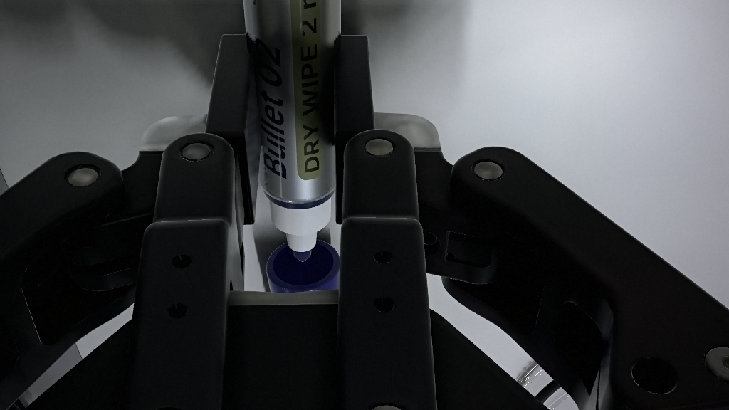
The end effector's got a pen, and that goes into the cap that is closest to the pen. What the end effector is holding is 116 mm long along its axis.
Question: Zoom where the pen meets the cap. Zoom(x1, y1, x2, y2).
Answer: zoom(220, 160, 400, 340)
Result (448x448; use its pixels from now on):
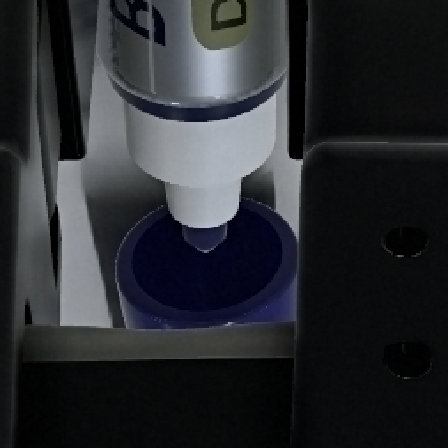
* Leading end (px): (205, 253)
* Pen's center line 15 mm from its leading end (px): (201, 143)
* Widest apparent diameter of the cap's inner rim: 152 px
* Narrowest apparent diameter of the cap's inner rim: 106 px
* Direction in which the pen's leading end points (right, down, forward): [-0.02, 0.75, 0.66]
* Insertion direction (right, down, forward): [0.05, 0.75, 0.66]
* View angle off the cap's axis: 45°
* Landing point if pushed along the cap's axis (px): (206, 258)
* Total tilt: 4°
